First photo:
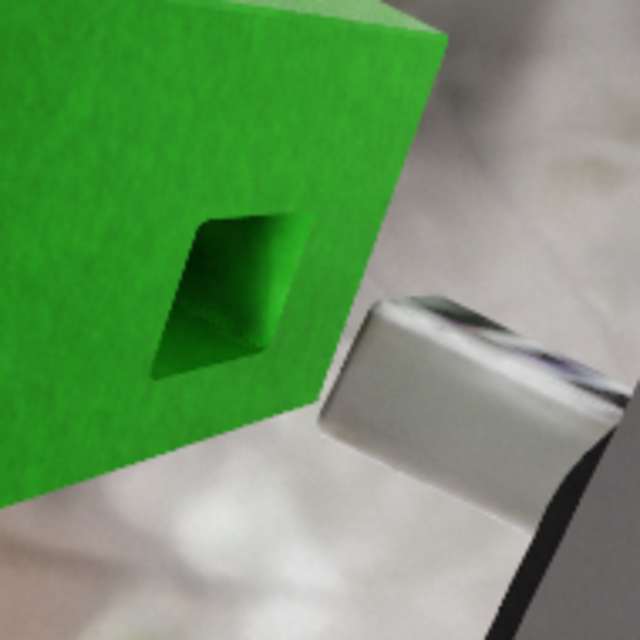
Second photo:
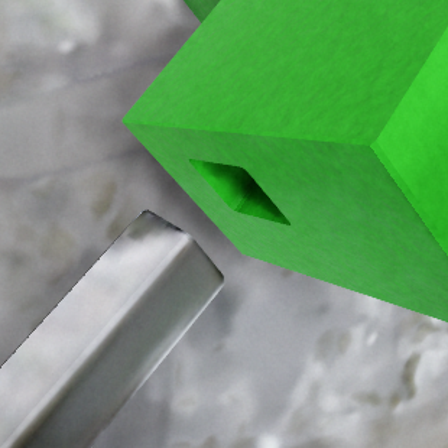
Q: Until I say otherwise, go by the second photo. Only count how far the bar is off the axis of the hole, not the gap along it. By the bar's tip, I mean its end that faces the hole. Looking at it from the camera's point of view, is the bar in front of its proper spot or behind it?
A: behind
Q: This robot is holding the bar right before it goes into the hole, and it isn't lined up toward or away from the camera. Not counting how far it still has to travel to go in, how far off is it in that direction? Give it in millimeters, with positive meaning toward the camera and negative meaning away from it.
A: -1.6 mm
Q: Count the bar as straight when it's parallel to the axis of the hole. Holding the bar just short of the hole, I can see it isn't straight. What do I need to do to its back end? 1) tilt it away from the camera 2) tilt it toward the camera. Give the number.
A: 2
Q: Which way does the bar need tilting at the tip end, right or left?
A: Left
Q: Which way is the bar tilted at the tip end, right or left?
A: Right
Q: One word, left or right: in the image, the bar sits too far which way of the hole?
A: left
